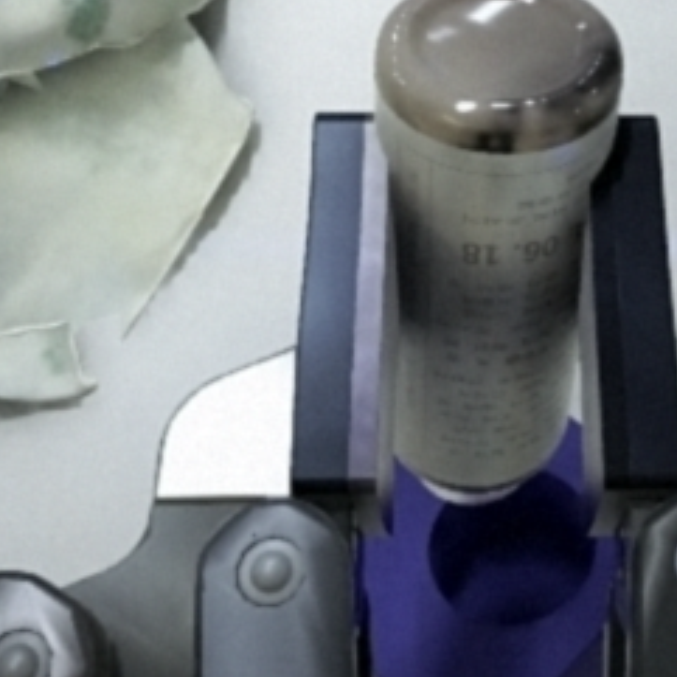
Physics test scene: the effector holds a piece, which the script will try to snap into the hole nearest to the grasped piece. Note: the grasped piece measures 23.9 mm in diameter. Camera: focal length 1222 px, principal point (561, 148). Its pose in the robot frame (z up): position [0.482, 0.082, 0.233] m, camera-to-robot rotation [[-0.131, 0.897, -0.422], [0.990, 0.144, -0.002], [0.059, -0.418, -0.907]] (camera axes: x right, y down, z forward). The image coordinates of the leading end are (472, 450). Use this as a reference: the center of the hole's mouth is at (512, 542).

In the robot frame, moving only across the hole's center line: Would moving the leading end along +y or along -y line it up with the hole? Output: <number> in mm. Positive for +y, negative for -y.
2.8
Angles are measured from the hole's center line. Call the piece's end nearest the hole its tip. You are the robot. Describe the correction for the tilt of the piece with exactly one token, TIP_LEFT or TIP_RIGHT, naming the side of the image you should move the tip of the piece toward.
TIP_RIGHT
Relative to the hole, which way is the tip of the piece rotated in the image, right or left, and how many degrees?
Left, 10 degrees
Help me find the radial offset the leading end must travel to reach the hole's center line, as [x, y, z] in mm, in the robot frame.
[0.5, 2.8, 0.7]
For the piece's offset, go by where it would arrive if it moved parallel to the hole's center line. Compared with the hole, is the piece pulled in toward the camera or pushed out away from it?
Pushed out
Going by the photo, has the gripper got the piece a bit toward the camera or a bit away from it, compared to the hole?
A bit away from the camera, 1.7 mm.
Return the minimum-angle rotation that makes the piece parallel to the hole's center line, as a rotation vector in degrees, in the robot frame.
[9, 2, 4]
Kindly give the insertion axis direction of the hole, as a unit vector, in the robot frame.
[0.34, 0.19, -0.92]
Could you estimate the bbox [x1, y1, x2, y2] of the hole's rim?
[427, 468, 596, 625]
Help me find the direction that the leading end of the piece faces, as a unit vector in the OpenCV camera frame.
[-0.09, 0.72, 0.69]
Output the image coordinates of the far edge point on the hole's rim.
(494, 470)
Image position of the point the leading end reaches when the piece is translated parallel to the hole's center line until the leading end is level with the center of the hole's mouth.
(493, 536)
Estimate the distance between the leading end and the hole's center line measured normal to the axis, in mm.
2.9
